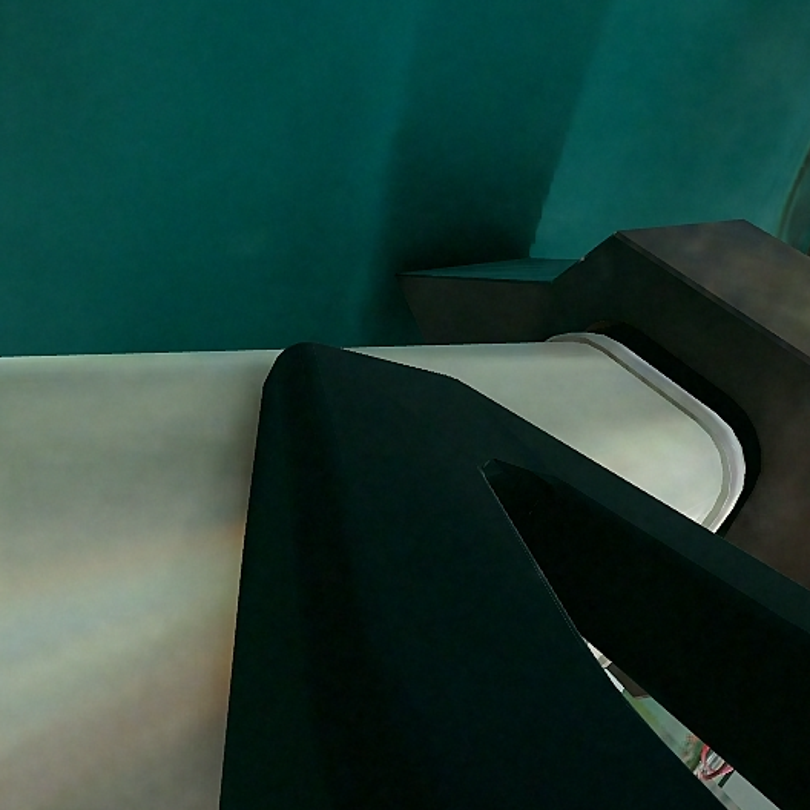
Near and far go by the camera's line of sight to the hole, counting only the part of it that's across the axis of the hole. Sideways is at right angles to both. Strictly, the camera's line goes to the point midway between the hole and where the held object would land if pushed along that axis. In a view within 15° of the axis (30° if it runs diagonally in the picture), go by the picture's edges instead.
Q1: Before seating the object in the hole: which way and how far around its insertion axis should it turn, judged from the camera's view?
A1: counterclockwise 2.3°
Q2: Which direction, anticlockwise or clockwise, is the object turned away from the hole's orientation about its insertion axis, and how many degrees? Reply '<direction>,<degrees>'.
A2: clockwise,2.3
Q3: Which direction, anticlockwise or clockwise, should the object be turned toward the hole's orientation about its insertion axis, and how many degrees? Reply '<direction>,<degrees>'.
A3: anticlockwise,2.3
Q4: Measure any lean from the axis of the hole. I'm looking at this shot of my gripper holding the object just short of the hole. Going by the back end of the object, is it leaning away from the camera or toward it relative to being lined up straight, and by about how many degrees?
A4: Toward the camera, 16.7°
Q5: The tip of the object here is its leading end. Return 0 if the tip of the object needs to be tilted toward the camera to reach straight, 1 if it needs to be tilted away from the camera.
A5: 0
